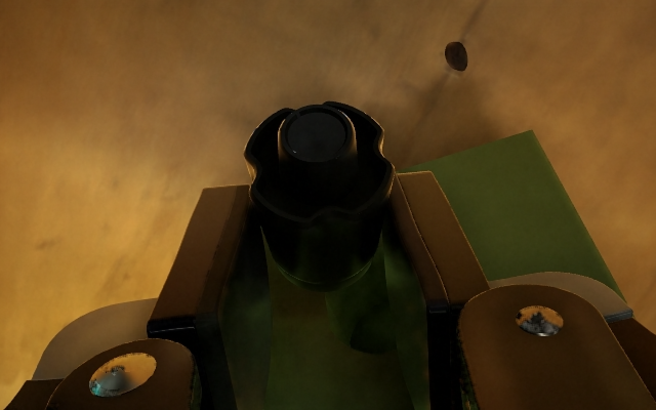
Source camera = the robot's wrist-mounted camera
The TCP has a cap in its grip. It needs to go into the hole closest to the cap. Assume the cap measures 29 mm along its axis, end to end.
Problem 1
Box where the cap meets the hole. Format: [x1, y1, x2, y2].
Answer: [120, 0, 490, 370]
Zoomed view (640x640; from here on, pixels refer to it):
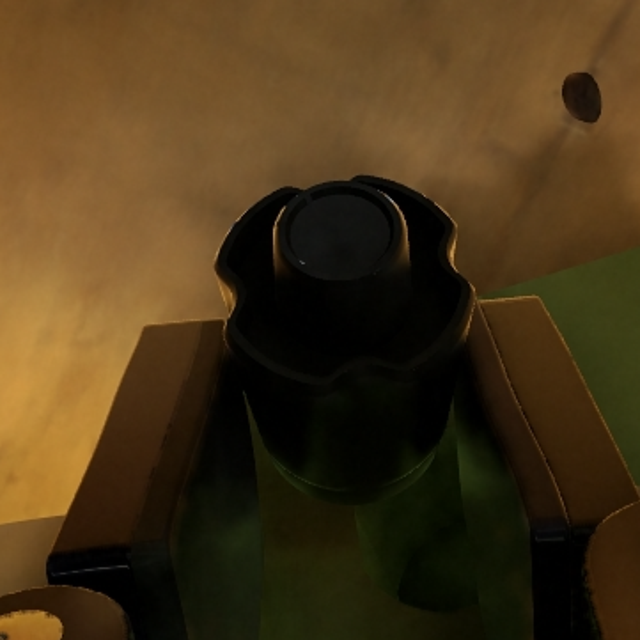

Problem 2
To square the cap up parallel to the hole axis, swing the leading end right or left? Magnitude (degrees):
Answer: 10° right

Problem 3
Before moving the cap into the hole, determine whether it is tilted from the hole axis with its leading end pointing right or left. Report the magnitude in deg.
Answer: 10° left

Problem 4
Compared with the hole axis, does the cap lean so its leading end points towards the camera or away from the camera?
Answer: Away

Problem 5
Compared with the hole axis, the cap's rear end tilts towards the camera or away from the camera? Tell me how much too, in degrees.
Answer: 14° towards

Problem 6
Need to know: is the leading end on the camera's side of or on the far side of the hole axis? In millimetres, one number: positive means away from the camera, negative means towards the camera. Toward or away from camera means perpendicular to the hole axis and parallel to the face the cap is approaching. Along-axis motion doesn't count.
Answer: 3.8

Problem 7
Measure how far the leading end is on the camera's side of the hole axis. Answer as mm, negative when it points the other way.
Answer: -3.8

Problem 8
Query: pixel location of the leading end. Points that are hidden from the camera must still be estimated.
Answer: (352, 425)

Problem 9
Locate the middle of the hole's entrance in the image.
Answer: (458, 511)

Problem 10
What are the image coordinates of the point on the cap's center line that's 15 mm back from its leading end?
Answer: (346, 336)

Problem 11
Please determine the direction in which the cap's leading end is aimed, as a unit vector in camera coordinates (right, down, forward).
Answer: [0.03, 0.51, 0.86]

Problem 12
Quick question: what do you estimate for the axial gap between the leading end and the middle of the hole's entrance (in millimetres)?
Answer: 13.4

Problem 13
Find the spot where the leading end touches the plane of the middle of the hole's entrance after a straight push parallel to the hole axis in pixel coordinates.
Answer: (391, 504)

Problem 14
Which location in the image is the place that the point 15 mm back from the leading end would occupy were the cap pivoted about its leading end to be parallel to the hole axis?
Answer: (300, 315)

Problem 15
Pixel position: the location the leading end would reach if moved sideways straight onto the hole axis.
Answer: (426, 430)
